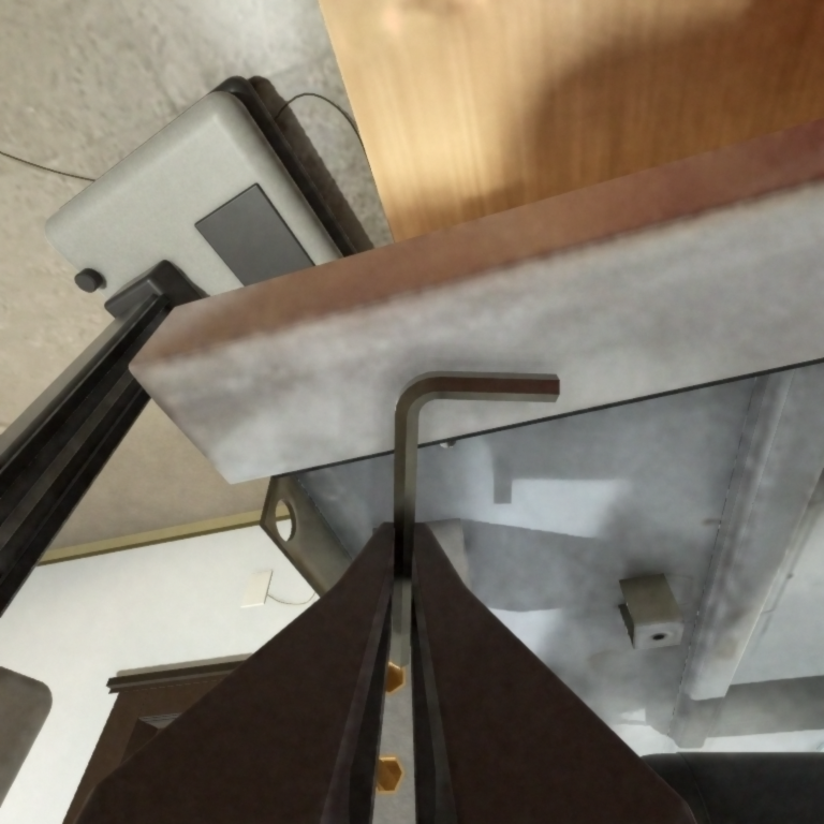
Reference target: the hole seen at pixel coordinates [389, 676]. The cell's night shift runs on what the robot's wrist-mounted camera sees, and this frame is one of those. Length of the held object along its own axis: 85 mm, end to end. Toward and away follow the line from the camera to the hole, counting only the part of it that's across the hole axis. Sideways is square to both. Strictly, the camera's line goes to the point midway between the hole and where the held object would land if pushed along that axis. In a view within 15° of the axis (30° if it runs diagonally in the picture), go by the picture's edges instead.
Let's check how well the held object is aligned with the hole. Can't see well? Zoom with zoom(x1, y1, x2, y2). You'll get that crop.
zoom(310, 570, 490, 750)
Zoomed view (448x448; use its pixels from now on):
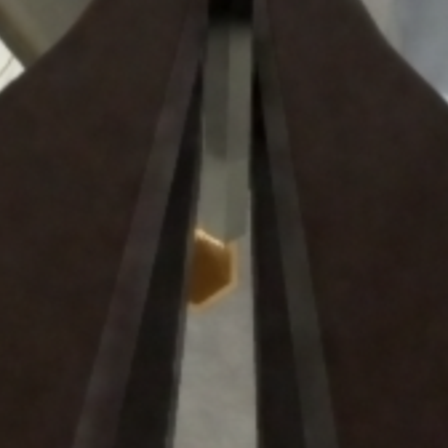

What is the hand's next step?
Tilt the held object's tail end 16° to the left and 5° nearer to the camera, pivoting on its leading end. Move the held object 5.0 mm to the left and 7.3 mm further from the camera. Then guide it straight in.
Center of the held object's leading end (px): (225, 221)
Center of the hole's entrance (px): (197, 266)
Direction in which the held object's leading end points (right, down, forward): [-0.04, 0.88, 0.47]
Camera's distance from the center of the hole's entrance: 16.7 cm
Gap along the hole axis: 22.0 mm
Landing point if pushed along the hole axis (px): (259, 298)
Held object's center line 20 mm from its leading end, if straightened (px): (186, 135)
